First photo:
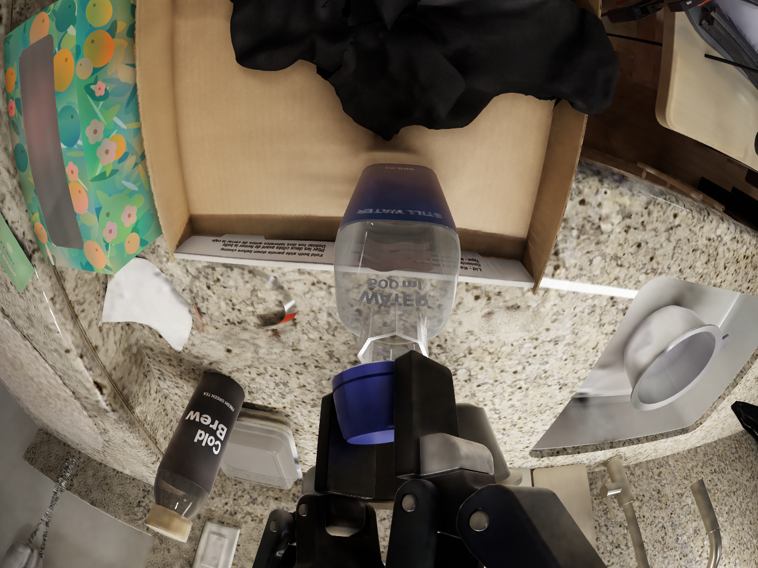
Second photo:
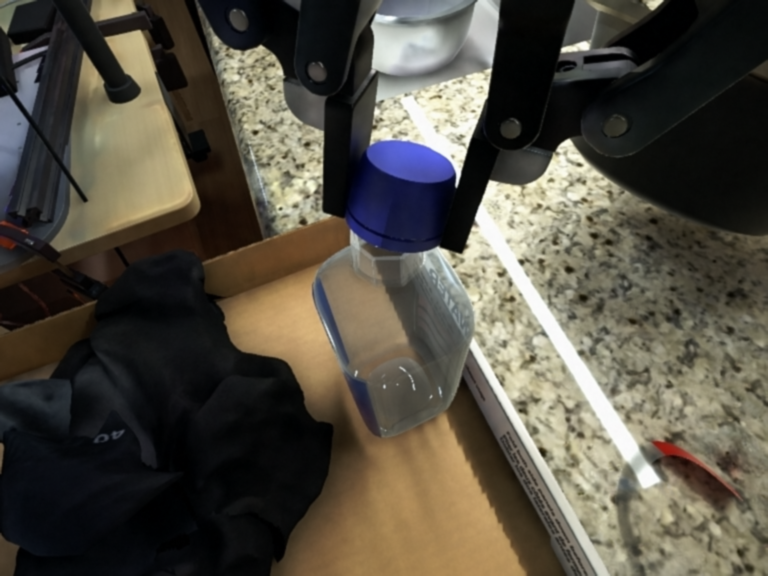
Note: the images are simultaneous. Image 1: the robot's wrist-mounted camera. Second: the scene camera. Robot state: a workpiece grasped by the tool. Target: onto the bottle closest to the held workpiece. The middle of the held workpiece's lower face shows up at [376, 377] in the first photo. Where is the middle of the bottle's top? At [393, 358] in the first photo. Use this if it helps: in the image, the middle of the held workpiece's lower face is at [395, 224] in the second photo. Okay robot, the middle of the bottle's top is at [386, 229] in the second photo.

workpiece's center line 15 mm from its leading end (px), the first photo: [382, 418]
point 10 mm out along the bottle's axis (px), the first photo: [392, 379]
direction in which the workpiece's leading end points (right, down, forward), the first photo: [-0.13, -0.81, 0.58]
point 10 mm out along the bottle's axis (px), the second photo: [385, 209]
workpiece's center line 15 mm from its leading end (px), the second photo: [406, 180]
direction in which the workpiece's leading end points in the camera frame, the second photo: [-0.19, 0.74, 0.65]
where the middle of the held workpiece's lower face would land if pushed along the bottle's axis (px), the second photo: [396, 240]
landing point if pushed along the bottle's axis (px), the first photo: [377, 359]
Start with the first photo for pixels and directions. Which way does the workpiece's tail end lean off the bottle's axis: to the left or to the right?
right
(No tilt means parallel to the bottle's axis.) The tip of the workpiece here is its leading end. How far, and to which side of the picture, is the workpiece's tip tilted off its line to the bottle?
11° to the left
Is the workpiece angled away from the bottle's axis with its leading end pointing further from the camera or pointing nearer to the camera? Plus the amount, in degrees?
nearer, 20°
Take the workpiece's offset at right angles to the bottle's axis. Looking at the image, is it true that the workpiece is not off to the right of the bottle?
Yes
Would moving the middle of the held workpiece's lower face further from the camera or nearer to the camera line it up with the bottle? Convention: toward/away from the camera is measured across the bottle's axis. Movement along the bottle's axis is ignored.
nearer
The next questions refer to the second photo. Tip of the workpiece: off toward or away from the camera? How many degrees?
Toward, 18°
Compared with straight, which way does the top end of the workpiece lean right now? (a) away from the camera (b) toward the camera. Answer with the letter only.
a
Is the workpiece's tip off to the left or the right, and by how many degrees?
The left, 14°
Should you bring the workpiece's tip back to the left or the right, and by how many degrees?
The right, 14°
